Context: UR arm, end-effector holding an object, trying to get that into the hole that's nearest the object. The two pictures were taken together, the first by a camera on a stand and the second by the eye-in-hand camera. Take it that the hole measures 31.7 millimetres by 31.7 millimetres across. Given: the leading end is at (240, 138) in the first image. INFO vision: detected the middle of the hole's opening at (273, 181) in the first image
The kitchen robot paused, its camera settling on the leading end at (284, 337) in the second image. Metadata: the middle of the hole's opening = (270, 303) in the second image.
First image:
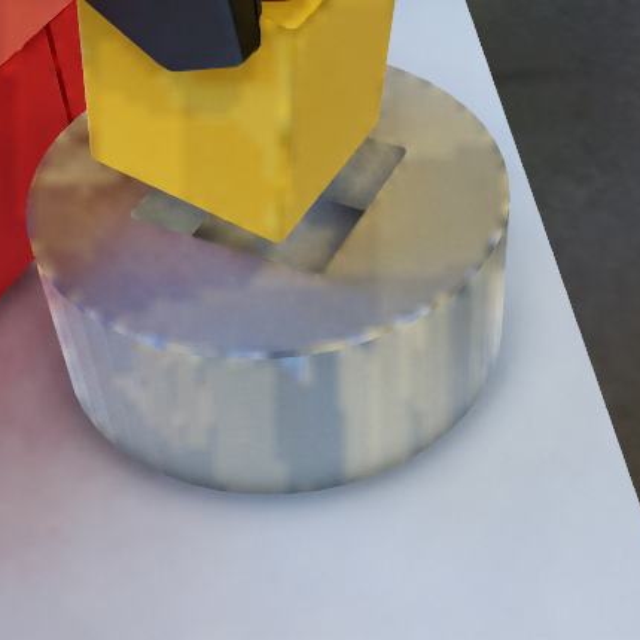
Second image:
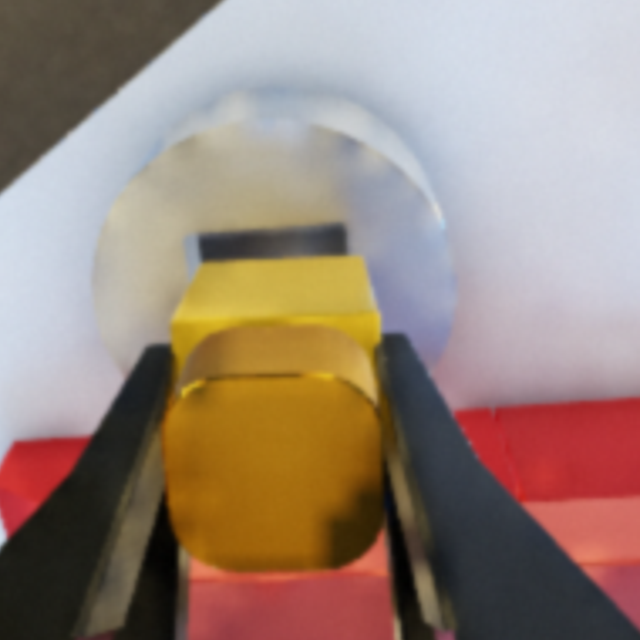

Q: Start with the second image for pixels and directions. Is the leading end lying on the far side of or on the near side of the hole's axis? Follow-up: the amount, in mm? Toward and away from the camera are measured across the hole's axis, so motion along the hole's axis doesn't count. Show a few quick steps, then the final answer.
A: The second image: leading end at (284, 337), hole at (270, 303)
The first image: leading end at (240, 138), hole at (273, 181)
Let g be the gap along the axis, d the offset away from the second image's camera, and s the offset to the right in the second image
s ≈ 3.3 mm
In the second image it looks 6.1 mm out along the axis: 0.43 g + 0.9 d - 0.02 s = 6.1
In the first image it looks 6.7 mm out along the axis: 0.77 g + 0.43 d - 0.47 s = 6.7
Solving: g = 9.4 mm, d = 2.4 mm
Answer: Far side, 2.4 mm
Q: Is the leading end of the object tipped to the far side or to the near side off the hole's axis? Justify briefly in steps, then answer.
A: Leading end at (284, 337)
50 mm back along its center line: (275, 451)
If it were straight, that would be at (269, 500)
The difference has a component of 46.7 px to the near side
At about 5.86 px/mm, that's 46.7 / 5.86 = 8.0 mm
Its rear end leans asin(8.0 / 50) = 9° that way, so its leading end points to the far side
Answer: Far side
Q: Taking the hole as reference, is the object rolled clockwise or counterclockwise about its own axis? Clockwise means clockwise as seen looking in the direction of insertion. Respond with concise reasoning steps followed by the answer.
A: Across its leading end, its midline runs from (204, 340) to (365, 334)
Matched to the hole, that would run from (204, 343) to (365, 331)
So it's rolled about 2° clockwise
Answer: Clockwise
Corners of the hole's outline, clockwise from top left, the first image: (232, 99), (409, 148), (320, 275), (126, 216)
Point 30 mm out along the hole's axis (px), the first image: (255, 12)
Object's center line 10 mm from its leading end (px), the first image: (242, 87)
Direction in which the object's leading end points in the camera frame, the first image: [-0.19, 0.62, 0.76]
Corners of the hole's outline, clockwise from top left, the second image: (181, 234), (345, 222), (354, 367), (203, 376)
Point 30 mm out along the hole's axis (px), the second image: (261, 378)
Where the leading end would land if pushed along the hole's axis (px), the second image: (286, 316)
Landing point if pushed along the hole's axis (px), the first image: (246, 186)
